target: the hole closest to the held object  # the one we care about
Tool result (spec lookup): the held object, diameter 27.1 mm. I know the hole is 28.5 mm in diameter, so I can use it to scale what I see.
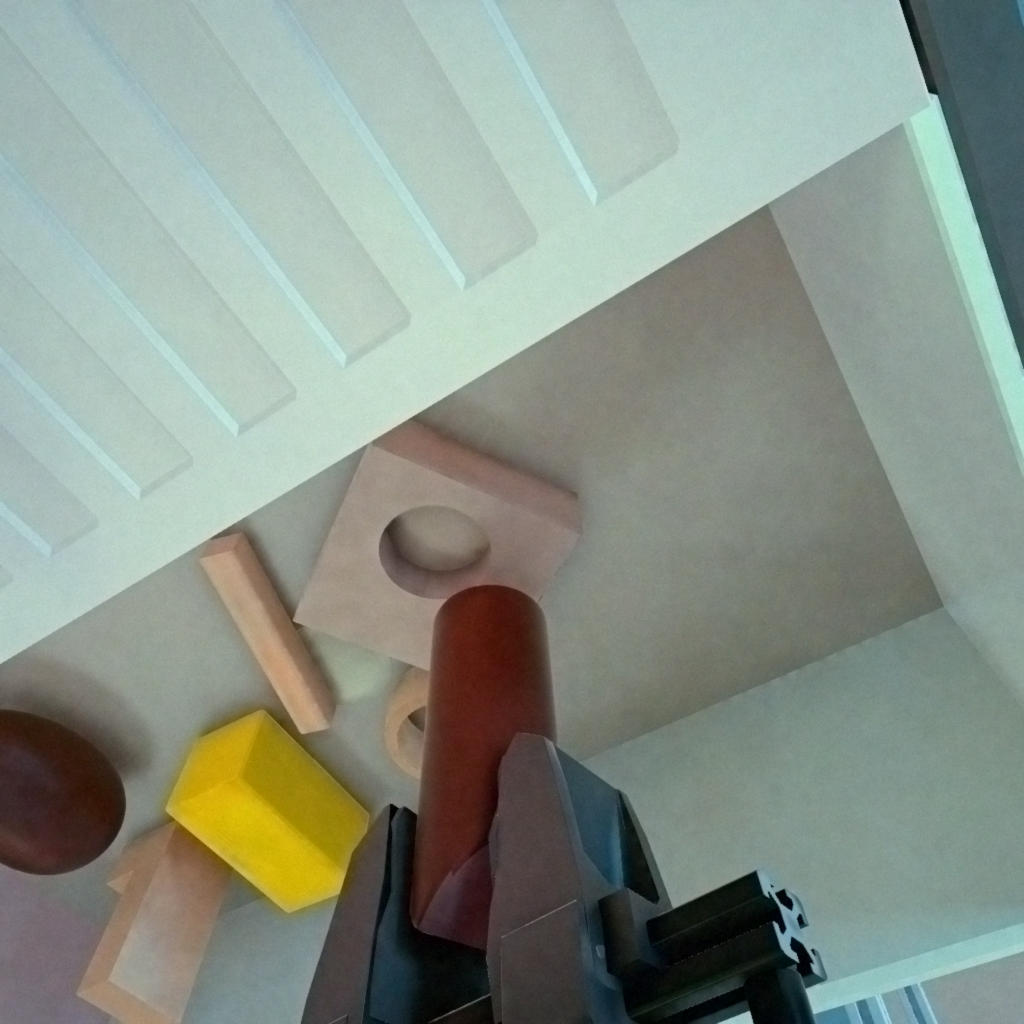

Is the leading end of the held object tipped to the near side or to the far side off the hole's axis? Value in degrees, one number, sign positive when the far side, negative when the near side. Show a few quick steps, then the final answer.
If it were straight, the held object would be seen about 39° from end-on
It's seen about 43° from end-on
Its tail end leans 43 - 39 = 4° to the far side, so its leading end points to the near side
Final answer: -4
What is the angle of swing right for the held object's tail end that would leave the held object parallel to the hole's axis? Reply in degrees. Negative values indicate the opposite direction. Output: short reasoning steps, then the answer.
Leading end at [490, 627]
50 mm back along its center line: [491, 811]
If it were straight, that would be at [483, 800]
The difference has a component of 9.9 px right
At about 5.42 px/mm, that's 9.9 / 5.42 = 1.8 mm
Its tail end leans asin(1.8 / 50) = 2° that way, so its leading end points left
Final answer: -2
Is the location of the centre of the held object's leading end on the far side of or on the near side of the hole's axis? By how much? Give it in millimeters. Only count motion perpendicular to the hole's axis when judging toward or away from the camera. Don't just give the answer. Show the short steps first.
Leading end at [490, 627], hole at [435, 553]
Gap along the axis ≈ 18.7 mm
Pushed straight in, it lands at [492, 581]
Its miss has a component of 22.2 px to the far side
Scale that way ≈ 3.22 px/mm
Offset = 22.2 / 3.22 = 6.9 mm
Final answer: 6.9 mm to the far side
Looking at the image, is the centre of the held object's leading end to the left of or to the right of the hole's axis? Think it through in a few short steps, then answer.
Leading end at [490, 627], hole at [435, 553]
Gap along the axis ≈ 18.7 mm
Pushed straight in, it lands at [492, 581]
Its miss has a component of 59.5 px right
Scale that way ≈ 3.91 px/mm
Offset = 59.5 / 3.91 = 15.2 mm
Final answer: Right
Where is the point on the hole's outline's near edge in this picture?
[438, 505]
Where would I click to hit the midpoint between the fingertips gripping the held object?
[481, 792]
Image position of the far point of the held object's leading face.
[485, 667]
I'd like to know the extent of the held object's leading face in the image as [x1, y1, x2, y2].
[433, 583, 547, 667]
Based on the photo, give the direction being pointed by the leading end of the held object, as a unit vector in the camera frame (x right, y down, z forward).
[-0.03, -0.56, 0.83]
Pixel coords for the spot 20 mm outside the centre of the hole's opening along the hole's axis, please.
[427, 601]
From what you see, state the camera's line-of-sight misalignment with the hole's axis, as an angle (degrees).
34
